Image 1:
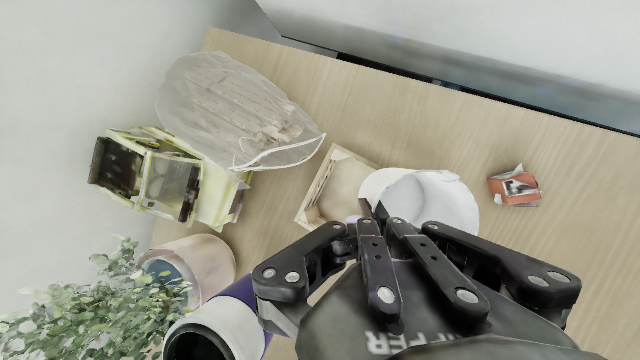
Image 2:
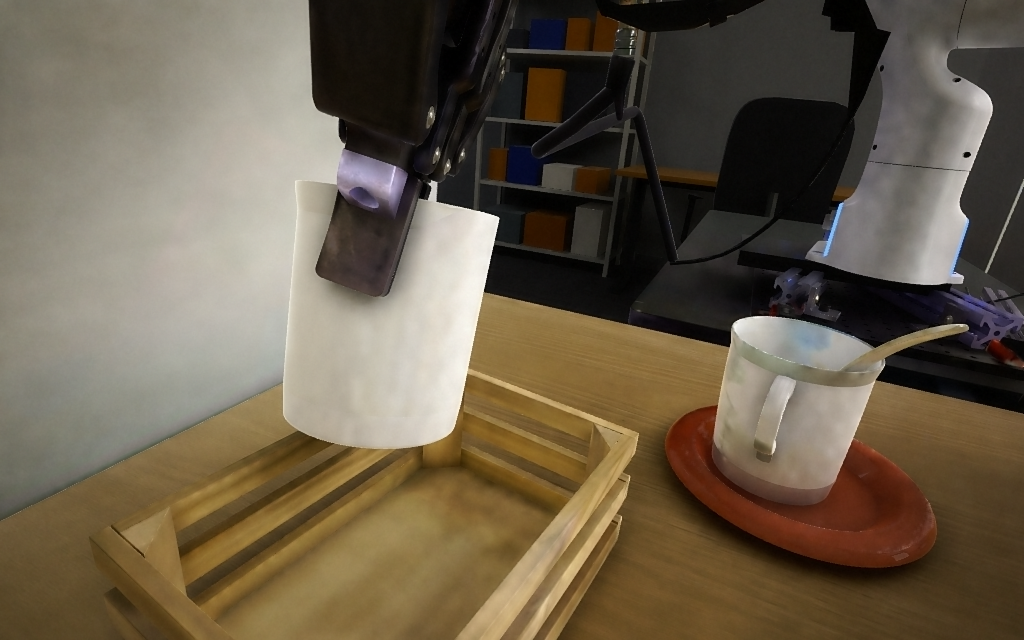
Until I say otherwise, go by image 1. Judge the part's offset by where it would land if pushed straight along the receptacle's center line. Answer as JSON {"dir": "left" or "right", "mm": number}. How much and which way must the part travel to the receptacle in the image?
{"dir": "left", "mm": 18.3}
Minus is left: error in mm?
18.3 mm
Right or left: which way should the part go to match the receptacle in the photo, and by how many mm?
Left, 18.3 mm
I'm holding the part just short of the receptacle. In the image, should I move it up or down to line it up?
down
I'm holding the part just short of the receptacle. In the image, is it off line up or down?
up
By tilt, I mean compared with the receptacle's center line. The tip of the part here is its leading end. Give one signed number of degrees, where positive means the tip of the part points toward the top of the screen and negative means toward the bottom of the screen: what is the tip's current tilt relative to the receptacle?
4
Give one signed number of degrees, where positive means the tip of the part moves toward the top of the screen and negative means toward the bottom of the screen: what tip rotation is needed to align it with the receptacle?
-4
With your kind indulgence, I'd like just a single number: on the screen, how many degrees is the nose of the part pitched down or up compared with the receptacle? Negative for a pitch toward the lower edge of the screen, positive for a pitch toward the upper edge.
+4°
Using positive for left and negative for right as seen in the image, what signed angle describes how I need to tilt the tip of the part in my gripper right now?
-13°
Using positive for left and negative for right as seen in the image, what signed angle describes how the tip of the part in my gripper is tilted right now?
13°
